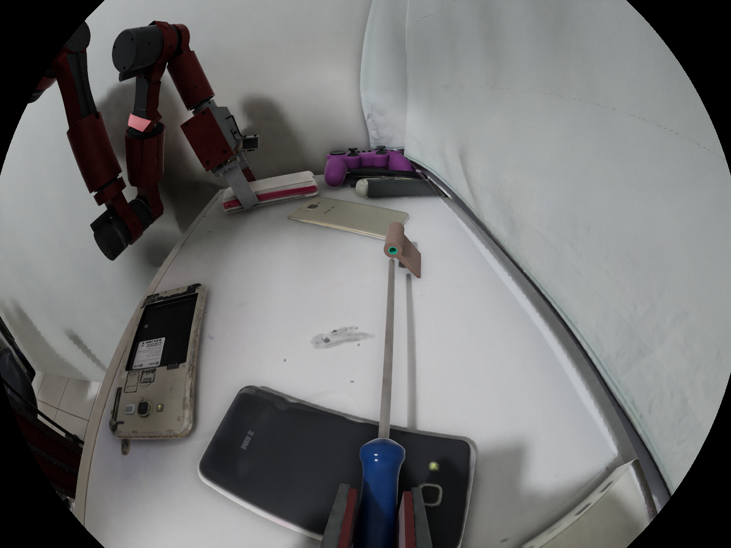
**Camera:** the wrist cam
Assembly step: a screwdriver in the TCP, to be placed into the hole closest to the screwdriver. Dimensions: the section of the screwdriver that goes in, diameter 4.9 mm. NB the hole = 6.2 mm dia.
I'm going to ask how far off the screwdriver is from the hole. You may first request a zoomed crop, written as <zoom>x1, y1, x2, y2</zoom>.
<zoom>340, 230, 440, 330</zoom>
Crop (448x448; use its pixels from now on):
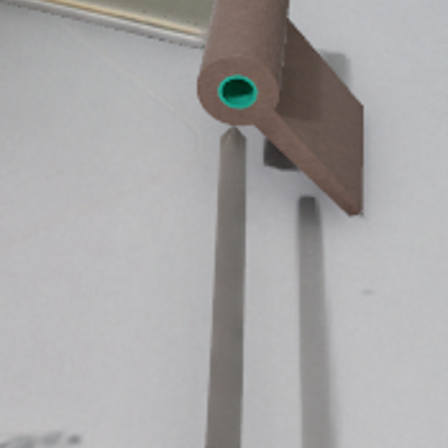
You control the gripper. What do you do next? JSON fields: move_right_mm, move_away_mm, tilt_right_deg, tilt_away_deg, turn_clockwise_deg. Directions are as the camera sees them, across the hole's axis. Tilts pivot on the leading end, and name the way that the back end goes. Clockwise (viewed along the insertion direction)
{"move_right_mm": -0.2, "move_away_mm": 0.7, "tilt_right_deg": -5, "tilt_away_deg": 1, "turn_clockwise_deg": 0}
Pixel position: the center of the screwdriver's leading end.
(233, 126)
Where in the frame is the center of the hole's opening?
(237, 92)
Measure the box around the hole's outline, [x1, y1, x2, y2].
[221, 78, 254, 105]
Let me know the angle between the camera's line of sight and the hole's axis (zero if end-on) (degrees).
33°
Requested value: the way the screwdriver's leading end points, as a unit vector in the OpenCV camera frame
[0.09, -0.61, 0.78]
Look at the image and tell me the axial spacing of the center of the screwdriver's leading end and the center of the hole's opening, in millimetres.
12.3 mm
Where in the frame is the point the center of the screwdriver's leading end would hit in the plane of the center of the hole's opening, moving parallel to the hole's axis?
(239, 89)
